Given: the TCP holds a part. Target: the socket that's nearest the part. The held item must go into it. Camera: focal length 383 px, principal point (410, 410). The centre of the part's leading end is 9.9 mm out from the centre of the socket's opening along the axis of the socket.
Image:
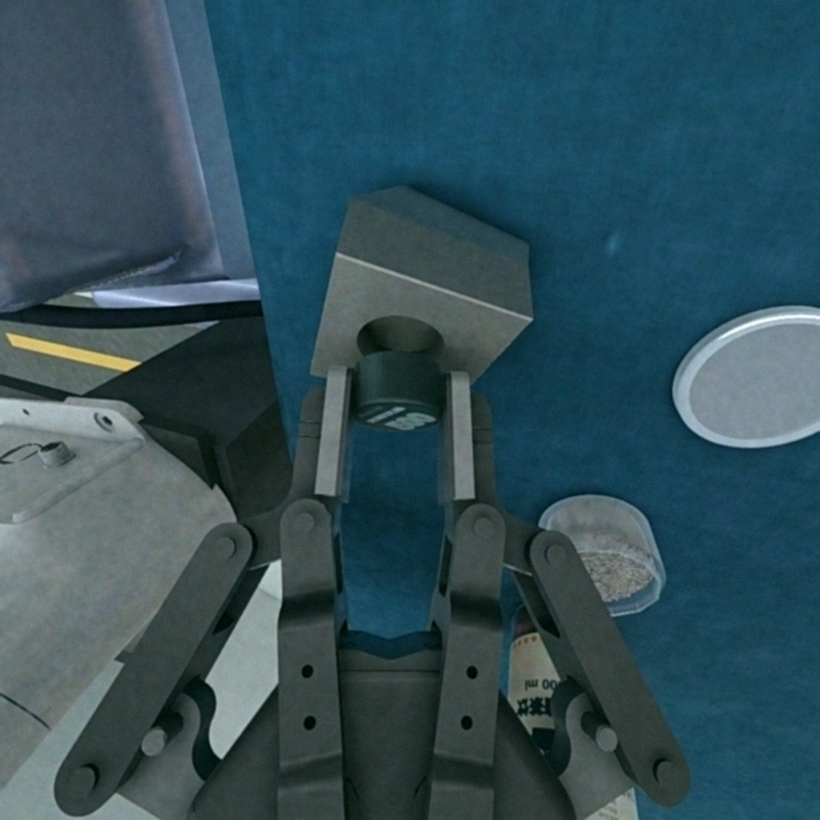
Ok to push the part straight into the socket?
Not yet. Tilt the part's rear end 4° left and 9° towards the camera, pivoting on its leading end. Then slide it straight in.
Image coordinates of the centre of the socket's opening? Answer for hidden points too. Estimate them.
(400, 346)
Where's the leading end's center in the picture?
(398, 372)
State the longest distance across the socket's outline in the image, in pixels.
89
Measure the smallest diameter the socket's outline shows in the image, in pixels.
56
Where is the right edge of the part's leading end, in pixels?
(442, 374)
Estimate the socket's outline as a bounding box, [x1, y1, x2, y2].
[356, 315, 445, 372]
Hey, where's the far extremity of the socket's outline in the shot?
(397, 371)
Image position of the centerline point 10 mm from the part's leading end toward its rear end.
(397, 401)
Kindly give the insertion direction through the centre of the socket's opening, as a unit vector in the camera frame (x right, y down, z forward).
[0.08, -0.87, 0.49]
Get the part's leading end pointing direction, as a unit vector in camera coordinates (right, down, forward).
[0.02, -0.94, 0.34]
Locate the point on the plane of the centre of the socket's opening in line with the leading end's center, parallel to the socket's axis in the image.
(401, 347)
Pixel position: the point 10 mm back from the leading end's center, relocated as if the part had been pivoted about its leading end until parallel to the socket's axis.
(395, 399)
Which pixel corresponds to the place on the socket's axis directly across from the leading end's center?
(397, 371)
